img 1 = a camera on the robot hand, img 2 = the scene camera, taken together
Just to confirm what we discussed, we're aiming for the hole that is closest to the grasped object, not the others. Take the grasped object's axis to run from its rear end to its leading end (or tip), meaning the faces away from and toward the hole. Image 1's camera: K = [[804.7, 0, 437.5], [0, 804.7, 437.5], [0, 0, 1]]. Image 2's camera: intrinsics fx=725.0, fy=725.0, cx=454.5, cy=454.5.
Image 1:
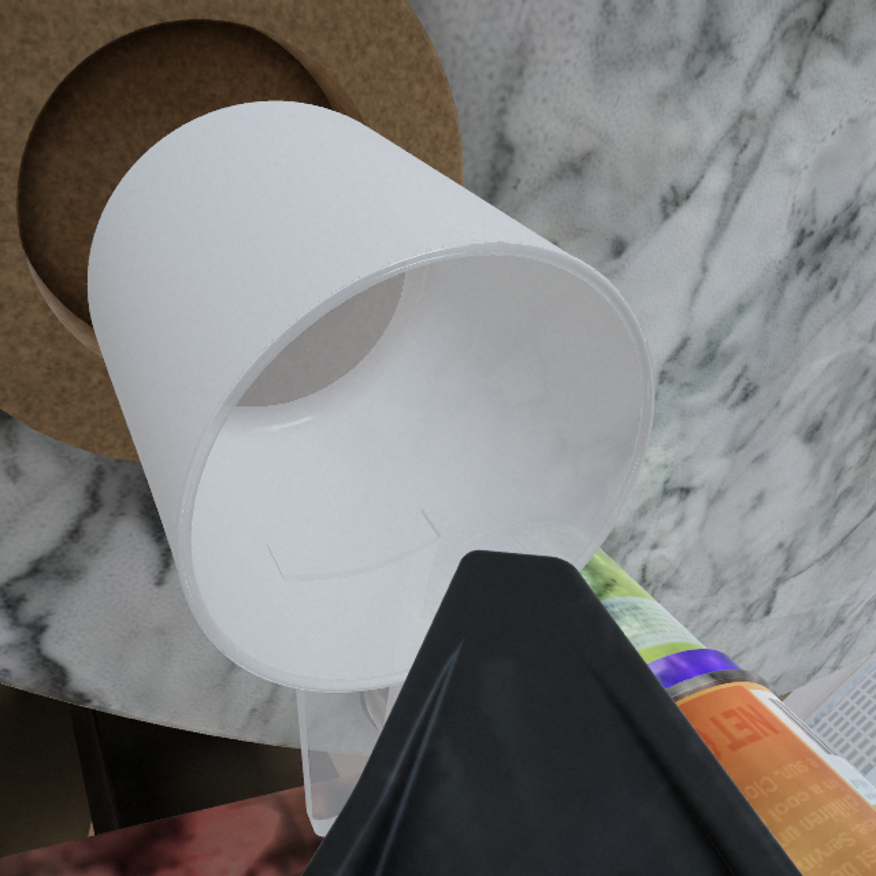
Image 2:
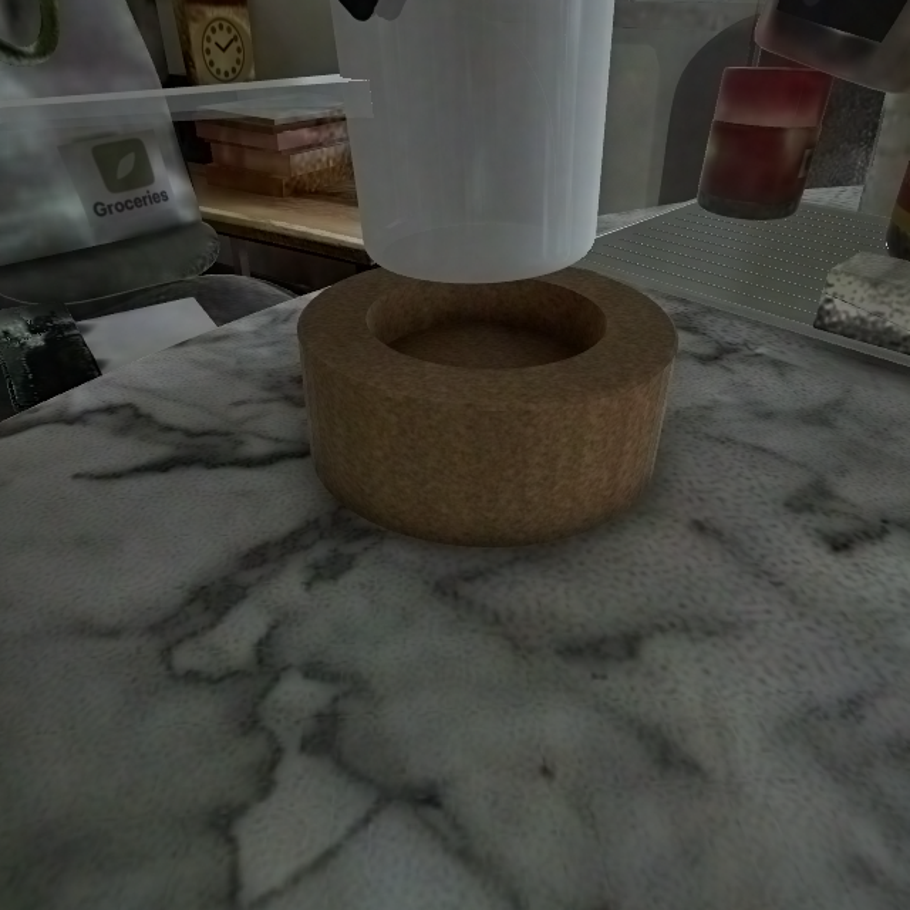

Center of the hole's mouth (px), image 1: (221, 223)
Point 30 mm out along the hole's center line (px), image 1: (299, 304)
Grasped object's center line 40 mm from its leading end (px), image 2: (474, 10)
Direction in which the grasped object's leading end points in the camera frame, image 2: [0.04, 0.84, 0.54]
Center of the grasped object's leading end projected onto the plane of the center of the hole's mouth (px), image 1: (236, 242)
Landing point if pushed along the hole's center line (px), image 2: (477, 320)
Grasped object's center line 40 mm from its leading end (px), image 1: (404, 450)
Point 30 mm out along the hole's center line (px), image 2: (493, 164)
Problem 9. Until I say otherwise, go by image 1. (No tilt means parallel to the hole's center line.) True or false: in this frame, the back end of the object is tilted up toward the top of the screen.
False
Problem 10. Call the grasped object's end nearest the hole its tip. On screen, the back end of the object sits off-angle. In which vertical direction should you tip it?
Up
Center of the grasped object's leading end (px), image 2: (479, 250)
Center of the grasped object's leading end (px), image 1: (271, 279)
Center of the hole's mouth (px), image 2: (486, 315)
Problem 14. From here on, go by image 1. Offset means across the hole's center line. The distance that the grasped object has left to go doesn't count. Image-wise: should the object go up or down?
Up
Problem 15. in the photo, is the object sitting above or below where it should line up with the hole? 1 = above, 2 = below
2
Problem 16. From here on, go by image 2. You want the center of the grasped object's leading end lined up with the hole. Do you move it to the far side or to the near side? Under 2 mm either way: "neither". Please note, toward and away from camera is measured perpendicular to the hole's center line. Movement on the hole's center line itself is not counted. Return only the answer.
Far side
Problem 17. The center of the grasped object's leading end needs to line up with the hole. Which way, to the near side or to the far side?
Far side
